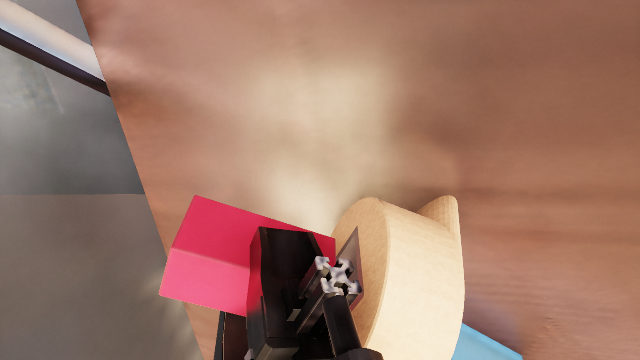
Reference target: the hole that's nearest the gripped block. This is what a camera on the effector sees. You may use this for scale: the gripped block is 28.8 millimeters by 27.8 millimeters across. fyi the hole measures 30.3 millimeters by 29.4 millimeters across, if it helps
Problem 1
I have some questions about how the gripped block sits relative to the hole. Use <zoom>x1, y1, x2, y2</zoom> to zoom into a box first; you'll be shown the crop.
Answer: <zoom>120, 60, 420, 360</zoom>
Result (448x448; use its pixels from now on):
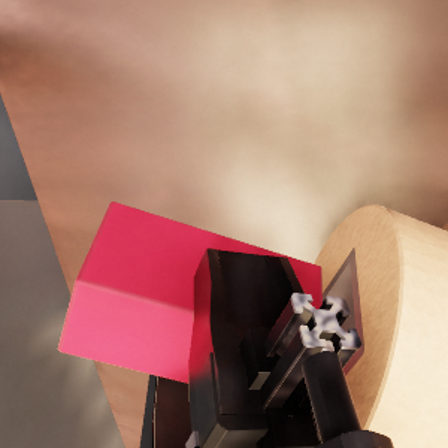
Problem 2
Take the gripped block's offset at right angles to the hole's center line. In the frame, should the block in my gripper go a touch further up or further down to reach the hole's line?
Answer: up
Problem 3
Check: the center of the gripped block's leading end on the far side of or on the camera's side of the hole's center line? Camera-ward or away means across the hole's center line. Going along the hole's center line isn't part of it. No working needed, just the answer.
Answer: Far side
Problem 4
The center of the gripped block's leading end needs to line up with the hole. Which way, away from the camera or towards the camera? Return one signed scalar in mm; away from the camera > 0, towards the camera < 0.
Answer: -8
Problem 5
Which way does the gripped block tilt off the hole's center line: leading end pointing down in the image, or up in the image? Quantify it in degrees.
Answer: Up, 1°
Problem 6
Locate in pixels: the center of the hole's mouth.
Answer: [327, 337]
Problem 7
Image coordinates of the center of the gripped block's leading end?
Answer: [302, 335]
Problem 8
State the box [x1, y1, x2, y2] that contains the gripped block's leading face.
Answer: [281, 266, 325, 408]
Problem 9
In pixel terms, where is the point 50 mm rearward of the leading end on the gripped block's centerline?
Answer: [124, 285]
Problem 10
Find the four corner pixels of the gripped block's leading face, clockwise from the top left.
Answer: [323, 266], [325, 349], [281, 408], [284, 325]
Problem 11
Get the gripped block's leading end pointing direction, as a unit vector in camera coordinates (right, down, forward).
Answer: [0.92, 0.32, 0.23]
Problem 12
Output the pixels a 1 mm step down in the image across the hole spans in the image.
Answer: 3.9
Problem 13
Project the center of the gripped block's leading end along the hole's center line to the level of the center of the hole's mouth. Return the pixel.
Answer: [316, 340]
